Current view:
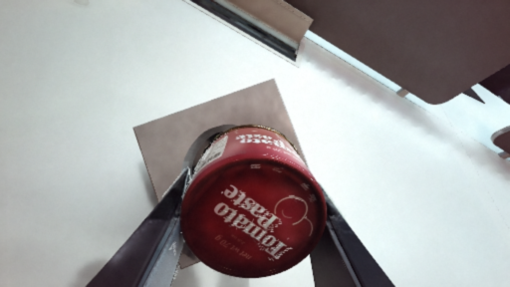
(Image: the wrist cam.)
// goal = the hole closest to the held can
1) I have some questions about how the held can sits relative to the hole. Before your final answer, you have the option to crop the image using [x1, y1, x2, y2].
[130, 57, 360, 287]
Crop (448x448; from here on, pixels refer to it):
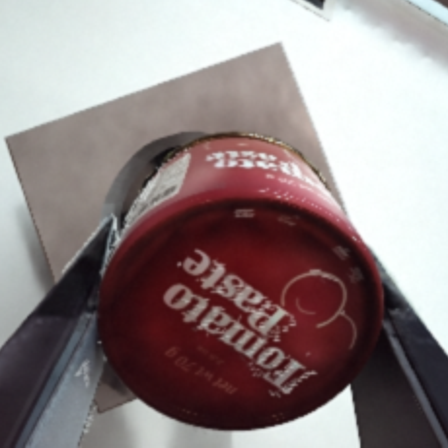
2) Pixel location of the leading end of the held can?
[235, 229]
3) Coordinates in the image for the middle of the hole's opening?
[196, 224]
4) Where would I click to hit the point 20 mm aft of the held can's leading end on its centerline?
[238, 269]
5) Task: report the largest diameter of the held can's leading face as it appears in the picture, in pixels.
203
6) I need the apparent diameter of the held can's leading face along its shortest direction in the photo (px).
182
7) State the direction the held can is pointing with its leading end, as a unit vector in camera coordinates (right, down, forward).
[-0.05, -0.30, 0.95]
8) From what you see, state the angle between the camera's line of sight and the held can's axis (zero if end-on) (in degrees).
26
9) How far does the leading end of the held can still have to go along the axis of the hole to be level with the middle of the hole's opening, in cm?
Hard to tell when looking along the axis: probably 0.80 to 2.20 cm. A look from the side would help.
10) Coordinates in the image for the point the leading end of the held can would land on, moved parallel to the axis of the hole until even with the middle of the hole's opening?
[234, 226]
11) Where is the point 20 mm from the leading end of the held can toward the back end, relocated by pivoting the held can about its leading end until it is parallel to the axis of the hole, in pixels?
[237, 236]
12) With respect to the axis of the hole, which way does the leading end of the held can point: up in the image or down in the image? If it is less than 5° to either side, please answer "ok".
up
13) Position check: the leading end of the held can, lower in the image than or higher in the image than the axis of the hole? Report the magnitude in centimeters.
0.05 cm lower
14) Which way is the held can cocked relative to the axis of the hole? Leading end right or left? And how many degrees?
1° left
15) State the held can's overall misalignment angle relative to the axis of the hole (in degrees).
22
